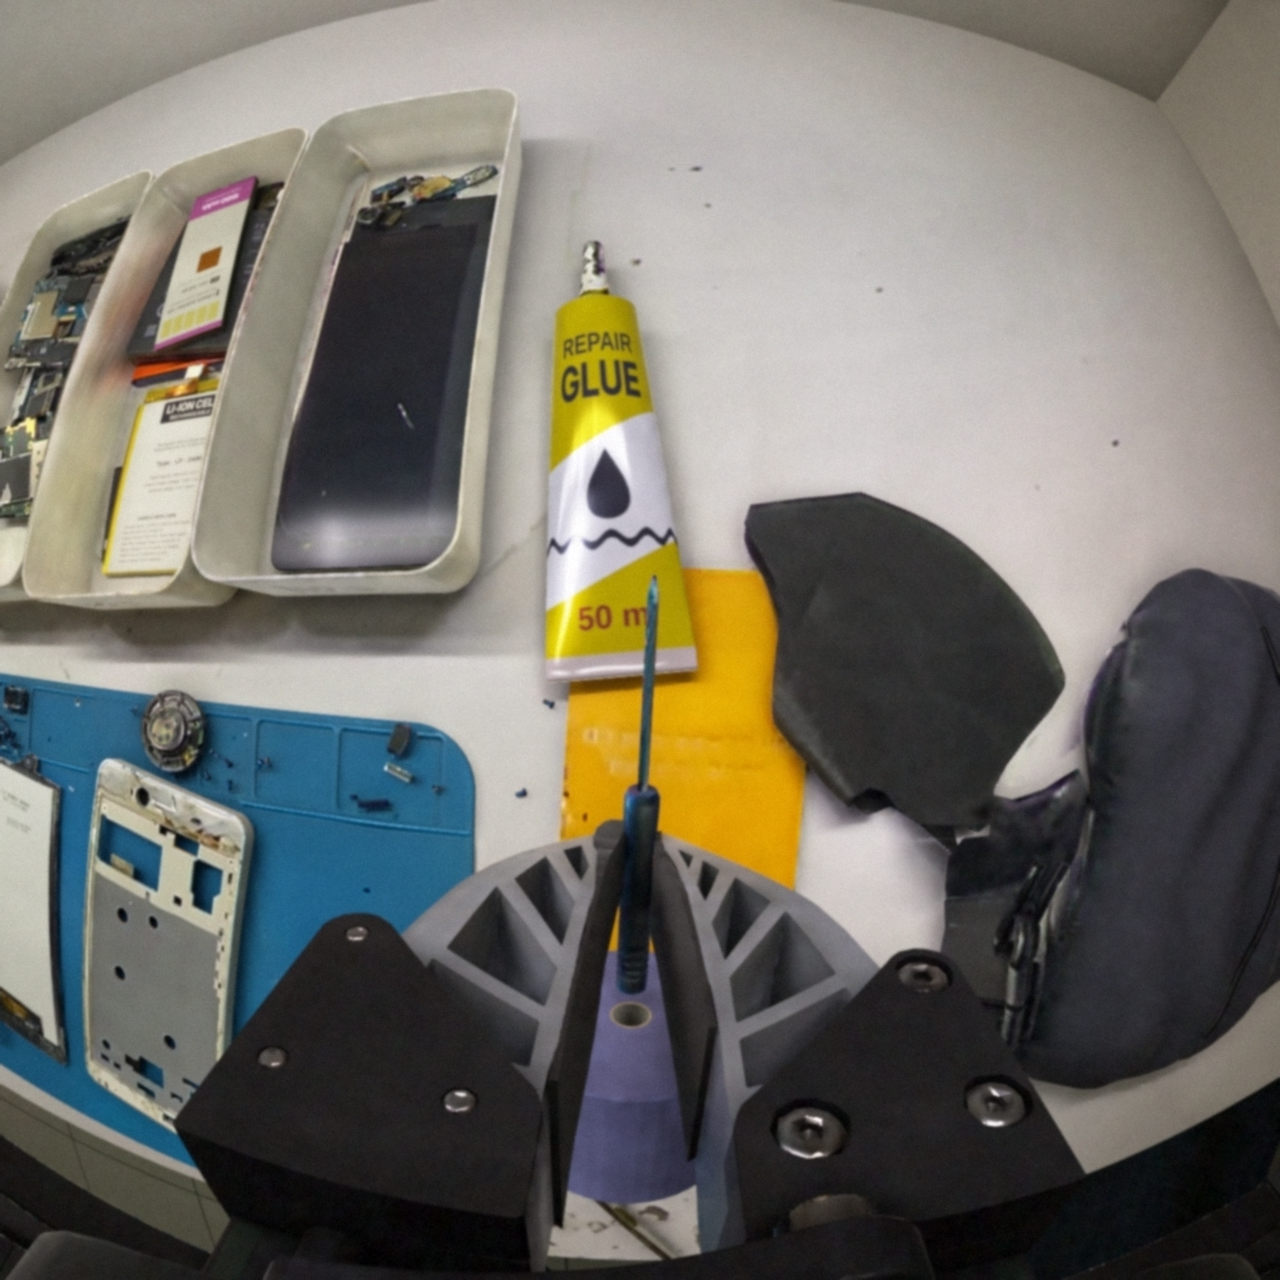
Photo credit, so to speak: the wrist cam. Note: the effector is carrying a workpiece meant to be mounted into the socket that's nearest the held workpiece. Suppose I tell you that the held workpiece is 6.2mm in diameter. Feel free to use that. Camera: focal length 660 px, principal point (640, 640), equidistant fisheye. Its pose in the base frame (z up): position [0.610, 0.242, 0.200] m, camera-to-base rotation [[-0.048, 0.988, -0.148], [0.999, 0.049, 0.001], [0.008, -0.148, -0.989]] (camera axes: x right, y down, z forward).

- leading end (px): (631, 986)
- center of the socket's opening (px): (630, 1014)
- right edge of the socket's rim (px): (649, 1015)
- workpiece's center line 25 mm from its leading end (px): (636, 887)
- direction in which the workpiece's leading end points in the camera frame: [-0.05, 0.97, 0.23]
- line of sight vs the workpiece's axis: 47 deg
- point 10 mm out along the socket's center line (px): (633, 978)
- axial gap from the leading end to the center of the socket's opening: 7.5 mm
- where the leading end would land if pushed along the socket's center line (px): (629, 1013)
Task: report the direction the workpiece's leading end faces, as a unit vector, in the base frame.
[0.93, 0.00, -0.37]
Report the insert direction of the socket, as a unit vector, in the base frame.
[0.96, 0.00, -0.29]
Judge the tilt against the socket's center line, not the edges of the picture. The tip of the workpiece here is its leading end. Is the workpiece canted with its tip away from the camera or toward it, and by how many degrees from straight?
Tip away from the camera, 5°
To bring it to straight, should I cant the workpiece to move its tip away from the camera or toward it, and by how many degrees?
Tip toward the camera, 5°
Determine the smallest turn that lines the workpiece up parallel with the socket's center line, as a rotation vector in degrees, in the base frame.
[0, -5, 0]
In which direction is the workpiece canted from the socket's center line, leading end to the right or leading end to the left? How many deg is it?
0 deg
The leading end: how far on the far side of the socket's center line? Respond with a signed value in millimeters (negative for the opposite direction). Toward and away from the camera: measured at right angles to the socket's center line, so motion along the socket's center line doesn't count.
0.3
